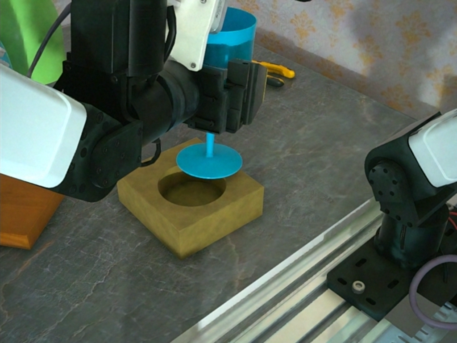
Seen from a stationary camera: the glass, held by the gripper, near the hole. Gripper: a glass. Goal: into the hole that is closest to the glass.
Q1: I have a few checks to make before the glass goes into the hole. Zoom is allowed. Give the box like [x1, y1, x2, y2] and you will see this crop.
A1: [80, 30, 320, 270]
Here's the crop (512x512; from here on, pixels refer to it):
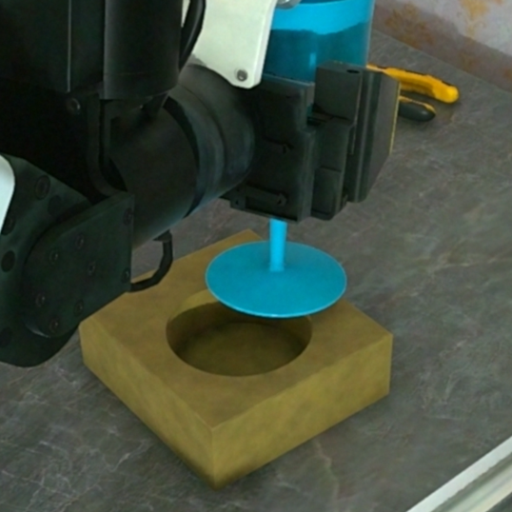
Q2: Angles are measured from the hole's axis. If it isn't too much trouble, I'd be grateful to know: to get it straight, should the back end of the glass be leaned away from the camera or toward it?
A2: Toward
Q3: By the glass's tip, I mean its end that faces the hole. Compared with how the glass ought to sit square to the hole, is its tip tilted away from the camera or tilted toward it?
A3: Toward it
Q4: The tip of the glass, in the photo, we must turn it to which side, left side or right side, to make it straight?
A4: right
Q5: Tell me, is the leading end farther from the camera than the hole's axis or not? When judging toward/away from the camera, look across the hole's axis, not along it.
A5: Yes
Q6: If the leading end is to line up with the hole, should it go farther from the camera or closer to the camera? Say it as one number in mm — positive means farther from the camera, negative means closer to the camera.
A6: -19.1
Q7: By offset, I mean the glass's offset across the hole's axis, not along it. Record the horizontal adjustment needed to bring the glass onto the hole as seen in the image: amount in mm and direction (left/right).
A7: 20.2 mm left
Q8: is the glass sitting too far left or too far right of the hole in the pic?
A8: too far right
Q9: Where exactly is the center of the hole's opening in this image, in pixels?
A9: (239, 327)
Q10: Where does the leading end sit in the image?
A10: (276, 278)
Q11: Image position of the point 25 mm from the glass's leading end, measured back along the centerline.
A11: (278, 238)
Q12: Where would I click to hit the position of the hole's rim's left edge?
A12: (165, 329)
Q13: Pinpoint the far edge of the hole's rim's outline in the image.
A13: (239, 283)
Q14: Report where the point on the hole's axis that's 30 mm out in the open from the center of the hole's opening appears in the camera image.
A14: (238, 282)
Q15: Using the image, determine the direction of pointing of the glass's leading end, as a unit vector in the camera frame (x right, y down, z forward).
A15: [-0.06, 0.84, 0.54]
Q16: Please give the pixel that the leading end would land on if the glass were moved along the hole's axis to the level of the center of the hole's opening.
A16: (276, 305)
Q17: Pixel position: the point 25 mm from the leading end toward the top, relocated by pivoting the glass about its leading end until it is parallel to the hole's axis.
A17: (275, 240)
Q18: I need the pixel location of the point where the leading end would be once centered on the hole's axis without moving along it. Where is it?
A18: (238, 301)
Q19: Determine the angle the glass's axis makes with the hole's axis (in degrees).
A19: 5
